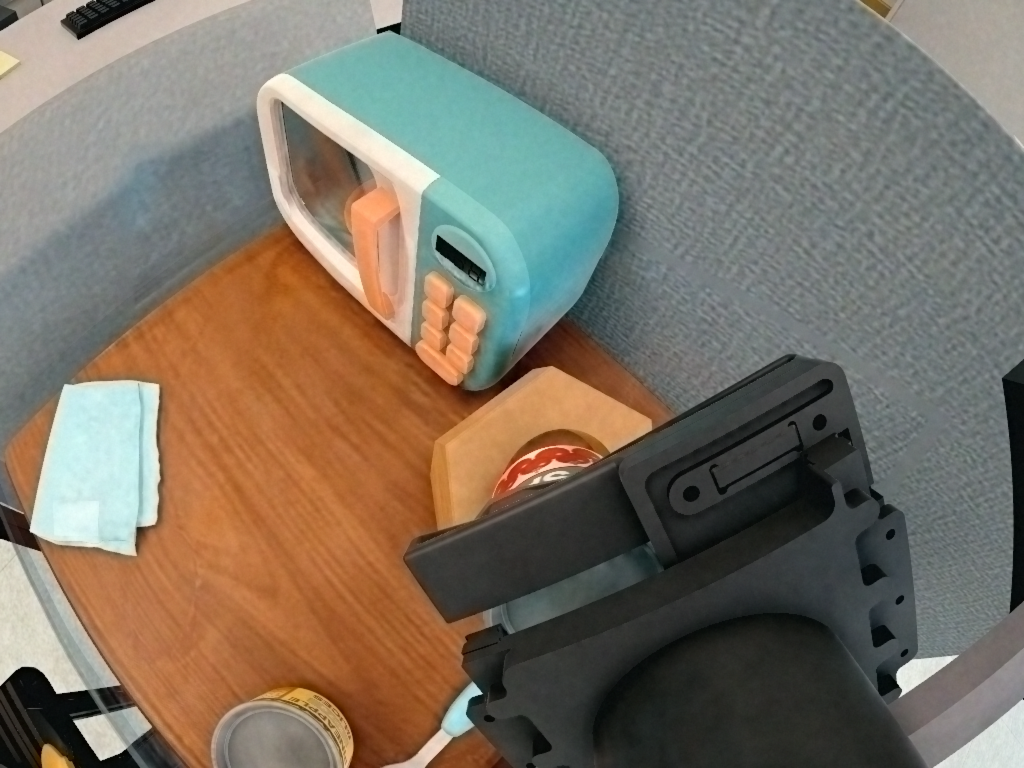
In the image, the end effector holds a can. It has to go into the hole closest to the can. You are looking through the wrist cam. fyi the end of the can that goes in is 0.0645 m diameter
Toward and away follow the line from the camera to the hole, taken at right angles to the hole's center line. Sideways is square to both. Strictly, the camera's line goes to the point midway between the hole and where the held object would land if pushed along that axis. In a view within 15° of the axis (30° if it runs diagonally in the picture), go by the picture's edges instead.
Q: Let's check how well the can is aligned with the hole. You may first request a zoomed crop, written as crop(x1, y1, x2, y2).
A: crop(350, 310, 750, 710)
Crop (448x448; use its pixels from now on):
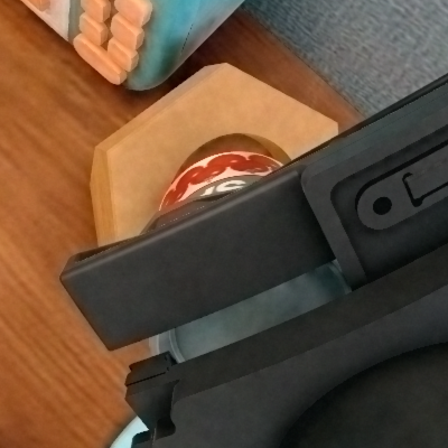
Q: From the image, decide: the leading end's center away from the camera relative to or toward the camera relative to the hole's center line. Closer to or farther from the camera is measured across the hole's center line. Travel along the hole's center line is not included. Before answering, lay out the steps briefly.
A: Leading end at (235, 225), hole at (238, 209)
Gap along the axis ≈ 15.4 mm
Pushed straight in, it lands at (220, 219)
Its miss has a component of 12.3 px toward the camera
Scale that way ≈ 2.03 px/mm
Offset = 12.3 / 2.03 = 6.1 mm
=> toward
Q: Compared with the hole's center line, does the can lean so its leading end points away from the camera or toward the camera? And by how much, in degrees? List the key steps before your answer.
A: Leading end at (235, 225)
50 mm back along its center line: (252, 285)
If it were straight, that would be at (298, 253)
The difference has a component of 24.5 px toward the camera
At about 2.5 px/mm, that's 24.5 / 2.5 = 9.8 mm
Its tail end leans asin(9.8 / 50) = 11° that way, so its leading end points away from the camera
=> away, 11 degrees
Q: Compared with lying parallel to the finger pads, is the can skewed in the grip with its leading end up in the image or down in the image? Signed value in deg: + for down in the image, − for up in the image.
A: -1
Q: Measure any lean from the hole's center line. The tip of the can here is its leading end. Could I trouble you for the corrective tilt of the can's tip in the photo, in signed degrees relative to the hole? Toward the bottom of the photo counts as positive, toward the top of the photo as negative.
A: +18°
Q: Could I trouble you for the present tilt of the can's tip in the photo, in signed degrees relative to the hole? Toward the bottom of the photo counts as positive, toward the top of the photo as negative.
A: -18°
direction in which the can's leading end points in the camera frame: [-0.02, -0.16, 0.99]
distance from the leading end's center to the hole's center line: 9.3 mm
